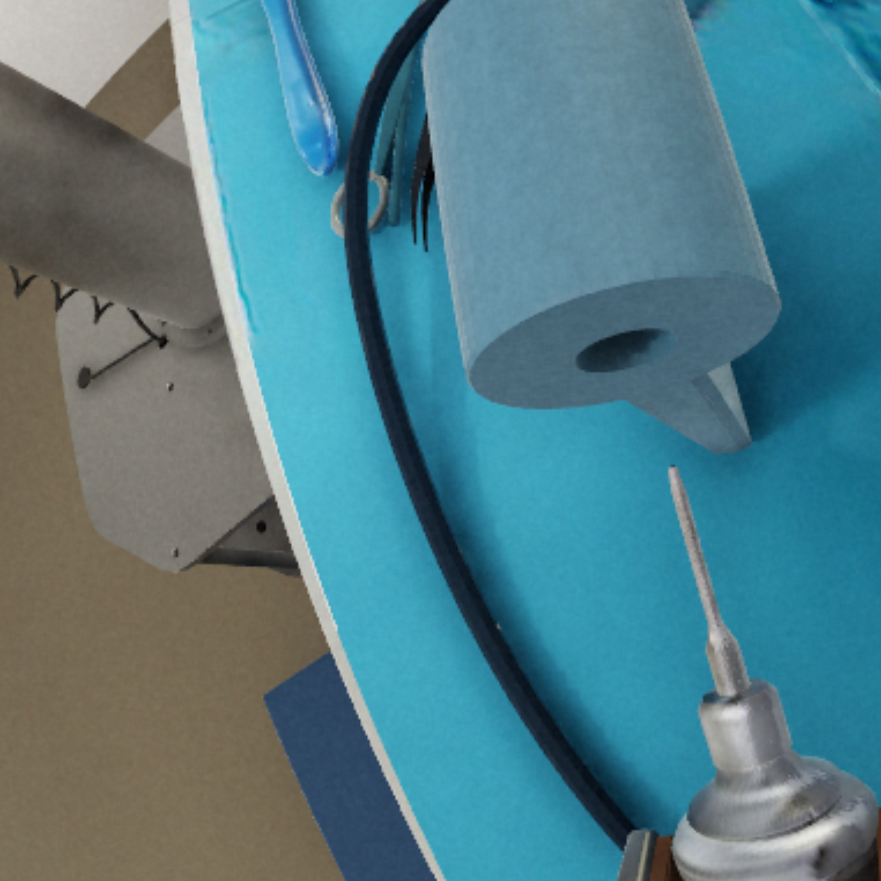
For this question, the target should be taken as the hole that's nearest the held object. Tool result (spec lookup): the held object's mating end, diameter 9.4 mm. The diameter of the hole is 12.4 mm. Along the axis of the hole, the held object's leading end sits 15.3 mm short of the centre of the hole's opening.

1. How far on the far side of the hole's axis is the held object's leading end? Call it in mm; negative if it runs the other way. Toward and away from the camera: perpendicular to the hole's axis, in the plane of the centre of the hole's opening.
-3.7

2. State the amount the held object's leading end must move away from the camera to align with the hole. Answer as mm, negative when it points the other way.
3.7

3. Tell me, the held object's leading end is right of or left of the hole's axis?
right

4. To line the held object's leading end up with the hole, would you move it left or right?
left

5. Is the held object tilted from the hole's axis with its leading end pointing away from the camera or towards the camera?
towards

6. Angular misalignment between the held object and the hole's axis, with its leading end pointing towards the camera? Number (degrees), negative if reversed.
13.8

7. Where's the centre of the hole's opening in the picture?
[626, 351]

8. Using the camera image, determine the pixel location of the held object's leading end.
[671, 464]

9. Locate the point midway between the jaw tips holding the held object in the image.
[801, 874]

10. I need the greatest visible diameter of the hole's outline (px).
105 px

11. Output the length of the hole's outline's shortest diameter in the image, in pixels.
36 px

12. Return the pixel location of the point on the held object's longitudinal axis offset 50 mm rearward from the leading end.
[785, 864]

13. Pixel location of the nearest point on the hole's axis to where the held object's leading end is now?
[656, 475]

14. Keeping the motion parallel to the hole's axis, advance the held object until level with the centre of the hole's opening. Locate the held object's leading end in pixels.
[639, 336]
